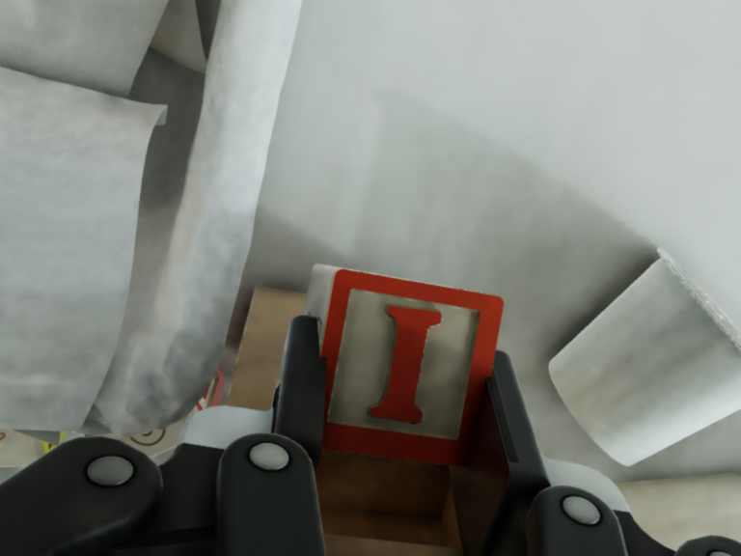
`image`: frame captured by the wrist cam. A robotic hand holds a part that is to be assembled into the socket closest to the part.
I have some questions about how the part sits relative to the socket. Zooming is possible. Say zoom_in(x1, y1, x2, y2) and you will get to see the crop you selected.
zoom_in(90, 96, 550, 556)
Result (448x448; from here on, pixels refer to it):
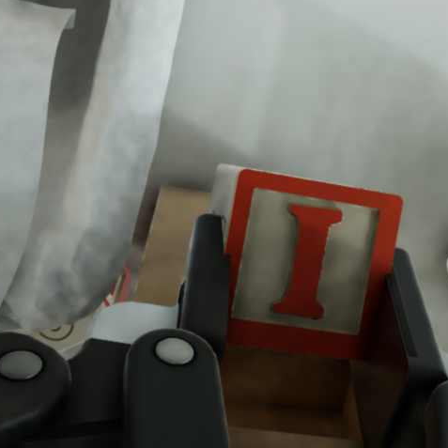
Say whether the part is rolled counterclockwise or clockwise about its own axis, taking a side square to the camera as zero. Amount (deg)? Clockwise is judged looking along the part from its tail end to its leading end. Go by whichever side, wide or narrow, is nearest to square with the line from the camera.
Counterclockwise, 13.9°
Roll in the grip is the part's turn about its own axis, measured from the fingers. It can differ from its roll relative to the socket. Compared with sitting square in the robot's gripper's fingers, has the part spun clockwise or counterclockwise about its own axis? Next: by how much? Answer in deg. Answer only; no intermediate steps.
Counterclockwise, 5.1°
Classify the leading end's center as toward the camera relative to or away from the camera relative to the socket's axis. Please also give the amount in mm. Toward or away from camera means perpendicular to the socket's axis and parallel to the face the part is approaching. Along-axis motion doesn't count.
Away, 4 mm
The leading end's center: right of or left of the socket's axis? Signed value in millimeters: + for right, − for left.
-5
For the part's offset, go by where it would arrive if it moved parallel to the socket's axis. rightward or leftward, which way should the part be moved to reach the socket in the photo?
rightward
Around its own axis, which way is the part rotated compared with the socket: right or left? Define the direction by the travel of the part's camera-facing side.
Right
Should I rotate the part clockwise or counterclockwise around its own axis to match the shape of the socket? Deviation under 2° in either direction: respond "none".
Clockwise
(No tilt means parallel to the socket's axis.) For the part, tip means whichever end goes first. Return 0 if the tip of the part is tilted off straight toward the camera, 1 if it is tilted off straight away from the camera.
0
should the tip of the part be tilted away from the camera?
yes
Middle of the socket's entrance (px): (293, 379)
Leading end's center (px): (275, 330)
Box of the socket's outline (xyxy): [211, 326, 387, 443]
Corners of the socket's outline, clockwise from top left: (215, 326), (358, 343), (387, 443), (211, 424)
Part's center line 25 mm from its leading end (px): (298, 201)
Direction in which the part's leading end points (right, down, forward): [-0.17, 0.98, 0.01]
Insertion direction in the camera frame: [-0.17, 0.93, 0.32]
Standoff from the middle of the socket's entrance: 7 mm
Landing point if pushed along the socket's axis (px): (269, 360)
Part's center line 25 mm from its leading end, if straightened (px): (299, 210)
